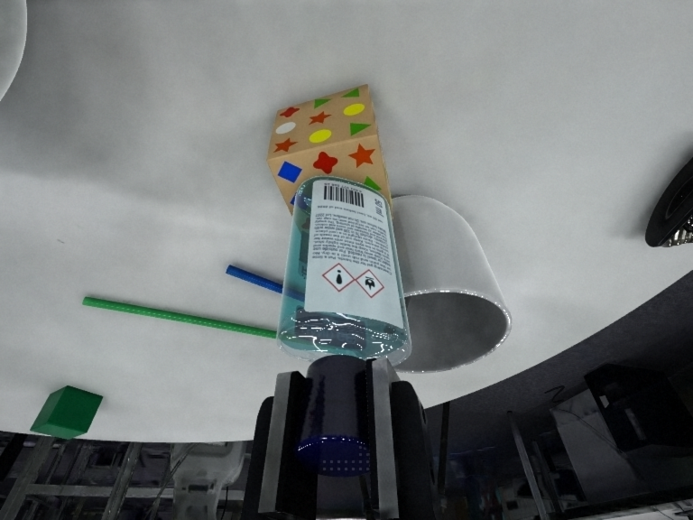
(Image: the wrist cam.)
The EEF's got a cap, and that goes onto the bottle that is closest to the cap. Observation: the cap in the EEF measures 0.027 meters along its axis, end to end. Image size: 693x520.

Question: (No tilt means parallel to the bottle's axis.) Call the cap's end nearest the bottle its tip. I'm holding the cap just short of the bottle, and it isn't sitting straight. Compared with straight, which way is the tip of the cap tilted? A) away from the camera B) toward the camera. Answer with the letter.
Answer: A
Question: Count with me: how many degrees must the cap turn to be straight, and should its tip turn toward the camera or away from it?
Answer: 10 degrees, toward the camera.
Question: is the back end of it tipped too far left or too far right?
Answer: left
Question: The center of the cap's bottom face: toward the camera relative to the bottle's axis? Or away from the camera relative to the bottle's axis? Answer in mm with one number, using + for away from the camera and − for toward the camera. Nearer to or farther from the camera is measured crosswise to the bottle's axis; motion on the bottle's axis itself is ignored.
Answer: -0.5
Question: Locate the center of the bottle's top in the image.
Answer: (346, 359)
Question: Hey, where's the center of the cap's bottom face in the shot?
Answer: (342, 376)
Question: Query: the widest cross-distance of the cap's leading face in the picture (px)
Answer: 71
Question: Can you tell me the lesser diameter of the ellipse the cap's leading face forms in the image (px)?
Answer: 42
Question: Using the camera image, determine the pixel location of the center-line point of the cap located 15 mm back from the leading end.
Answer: (339, 419)
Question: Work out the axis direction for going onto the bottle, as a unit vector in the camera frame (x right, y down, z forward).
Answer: [-0.02, -0.73, 0.68]
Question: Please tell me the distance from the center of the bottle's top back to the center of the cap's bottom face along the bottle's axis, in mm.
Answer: 6.0
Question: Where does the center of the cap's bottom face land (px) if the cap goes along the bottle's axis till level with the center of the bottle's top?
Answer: (341, 359)
